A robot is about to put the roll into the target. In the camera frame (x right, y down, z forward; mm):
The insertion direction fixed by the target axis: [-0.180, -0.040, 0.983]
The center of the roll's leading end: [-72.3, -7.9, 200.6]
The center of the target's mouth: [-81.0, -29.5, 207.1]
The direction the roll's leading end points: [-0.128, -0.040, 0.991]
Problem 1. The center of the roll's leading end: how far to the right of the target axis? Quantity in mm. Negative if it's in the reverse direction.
7.3
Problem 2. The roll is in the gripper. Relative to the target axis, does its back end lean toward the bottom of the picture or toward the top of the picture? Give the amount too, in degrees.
0.0°
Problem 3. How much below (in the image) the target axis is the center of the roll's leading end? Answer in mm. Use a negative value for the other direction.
21.3
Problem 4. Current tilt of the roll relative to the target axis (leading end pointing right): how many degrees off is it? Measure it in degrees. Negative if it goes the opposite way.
3.0
